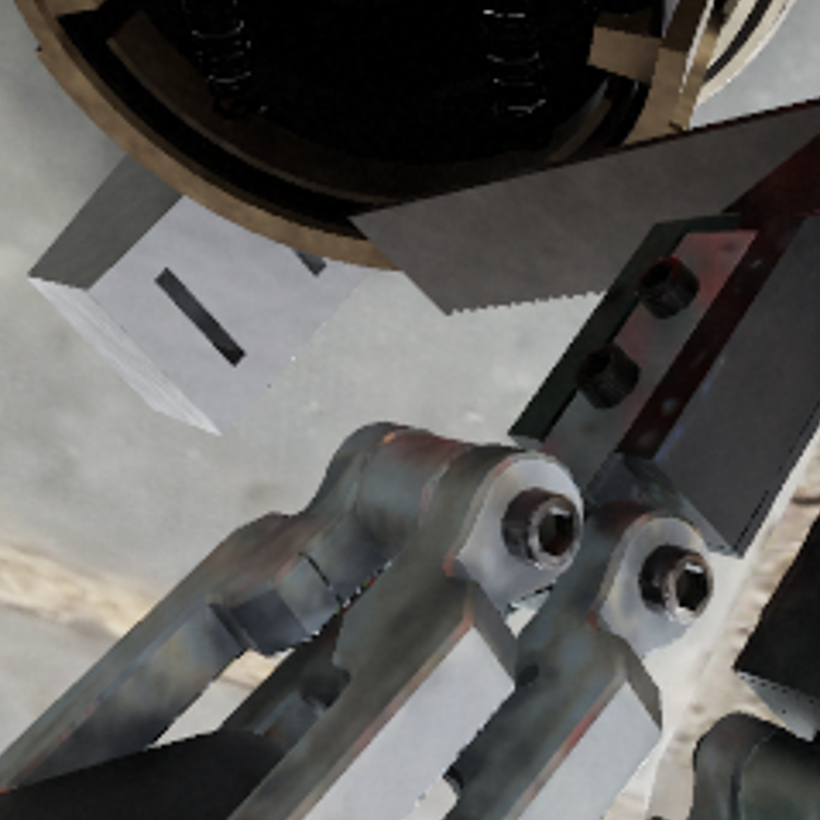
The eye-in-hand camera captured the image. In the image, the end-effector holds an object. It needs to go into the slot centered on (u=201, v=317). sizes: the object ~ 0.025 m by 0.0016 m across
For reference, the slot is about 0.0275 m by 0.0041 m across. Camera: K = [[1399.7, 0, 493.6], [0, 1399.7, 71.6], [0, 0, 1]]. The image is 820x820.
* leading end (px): (399, 263)
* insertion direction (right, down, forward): [-0.57, 0.05, 0.82]
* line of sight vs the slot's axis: 24°
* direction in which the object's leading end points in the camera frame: [-0.63, 0.21, 0.75]
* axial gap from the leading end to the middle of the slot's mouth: 87.3 mm
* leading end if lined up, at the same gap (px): (409, 367)
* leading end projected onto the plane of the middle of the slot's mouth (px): (193, 238)

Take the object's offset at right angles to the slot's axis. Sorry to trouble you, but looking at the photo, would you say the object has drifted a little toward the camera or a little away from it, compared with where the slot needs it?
toward

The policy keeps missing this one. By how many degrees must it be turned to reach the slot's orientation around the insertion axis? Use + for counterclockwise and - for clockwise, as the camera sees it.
-4°

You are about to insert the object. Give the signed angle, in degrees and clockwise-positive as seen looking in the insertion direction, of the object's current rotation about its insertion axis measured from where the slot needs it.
-4°

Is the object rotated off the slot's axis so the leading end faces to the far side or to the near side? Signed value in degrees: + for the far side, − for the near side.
-3

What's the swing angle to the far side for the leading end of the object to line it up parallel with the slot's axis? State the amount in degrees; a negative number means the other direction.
3

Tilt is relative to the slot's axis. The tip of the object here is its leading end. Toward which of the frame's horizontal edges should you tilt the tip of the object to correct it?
Toward the top edge

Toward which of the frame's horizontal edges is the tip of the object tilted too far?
Toward the bottom edge
